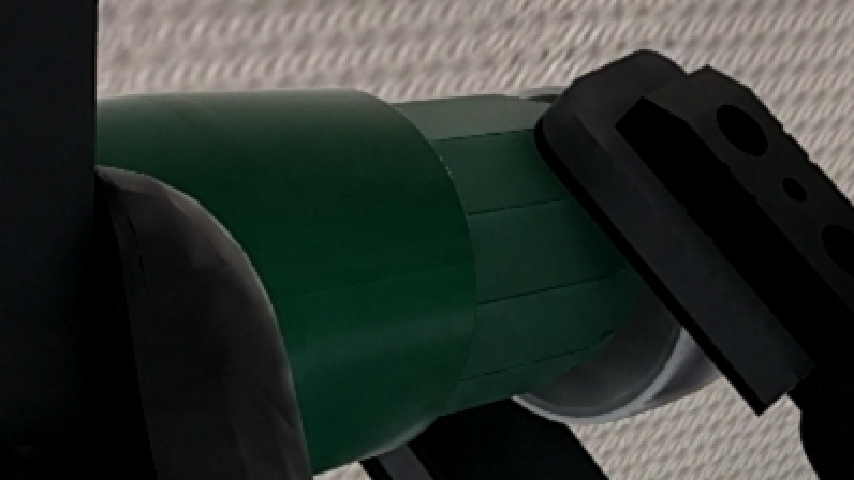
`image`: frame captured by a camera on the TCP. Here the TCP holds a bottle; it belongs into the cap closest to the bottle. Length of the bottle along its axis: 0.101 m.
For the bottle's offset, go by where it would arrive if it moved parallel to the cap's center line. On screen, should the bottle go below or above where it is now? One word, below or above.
below
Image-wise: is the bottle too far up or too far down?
Too far up
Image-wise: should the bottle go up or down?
Down
